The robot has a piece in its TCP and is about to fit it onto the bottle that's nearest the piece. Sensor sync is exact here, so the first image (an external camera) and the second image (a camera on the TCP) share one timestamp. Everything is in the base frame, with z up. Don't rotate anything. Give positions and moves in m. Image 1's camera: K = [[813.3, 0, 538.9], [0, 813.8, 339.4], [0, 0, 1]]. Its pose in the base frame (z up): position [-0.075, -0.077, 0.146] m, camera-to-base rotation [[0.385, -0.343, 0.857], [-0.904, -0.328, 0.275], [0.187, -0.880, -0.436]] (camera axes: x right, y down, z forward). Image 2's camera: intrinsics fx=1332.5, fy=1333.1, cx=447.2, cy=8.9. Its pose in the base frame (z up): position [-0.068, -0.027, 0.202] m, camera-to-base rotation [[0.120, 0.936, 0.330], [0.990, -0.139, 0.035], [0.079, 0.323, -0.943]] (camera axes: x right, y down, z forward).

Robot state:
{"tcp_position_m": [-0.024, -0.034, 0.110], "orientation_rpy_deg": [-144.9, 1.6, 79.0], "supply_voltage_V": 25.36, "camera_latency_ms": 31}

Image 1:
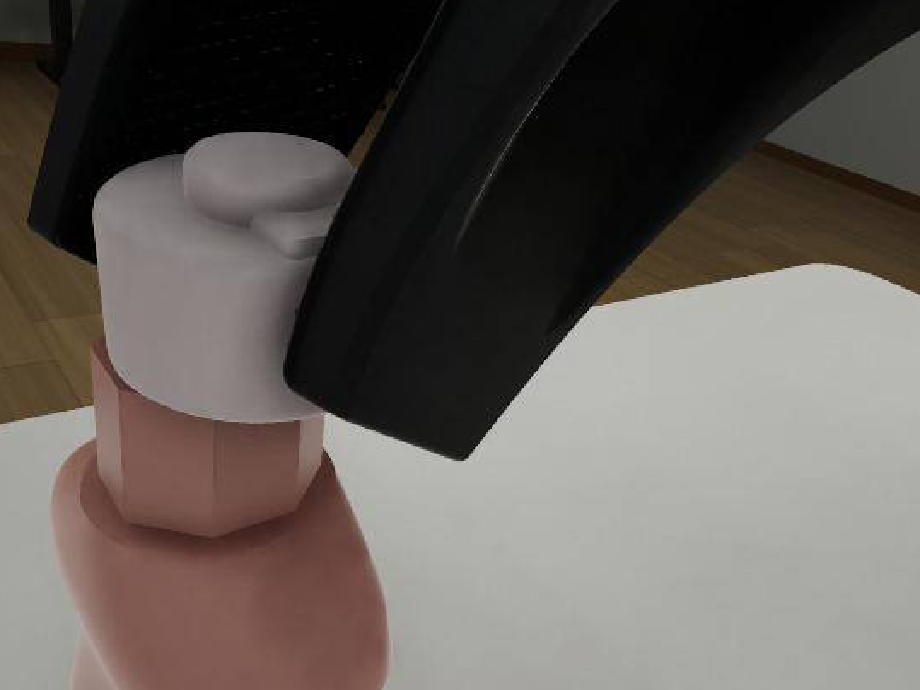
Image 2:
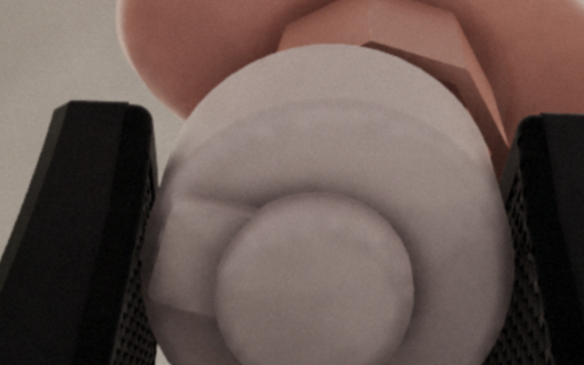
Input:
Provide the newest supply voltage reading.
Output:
25.36 V
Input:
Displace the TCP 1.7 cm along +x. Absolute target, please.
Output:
[-0.007, -0.034, 0.110]
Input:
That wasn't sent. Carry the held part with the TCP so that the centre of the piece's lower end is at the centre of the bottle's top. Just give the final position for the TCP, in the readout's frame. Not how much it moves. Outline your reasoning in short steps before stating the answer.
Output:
Now at [-0.024, -0.034, 0.110]
Move by [-0.002, 0.004, -0.001]
x: -0.024 - 0.002 = -0.026
y: -0.034 + 0.004 = -0.030
z: 0.110 - 0.001 = 0.109
Answer: [-0.026, -0.030, 0.109]
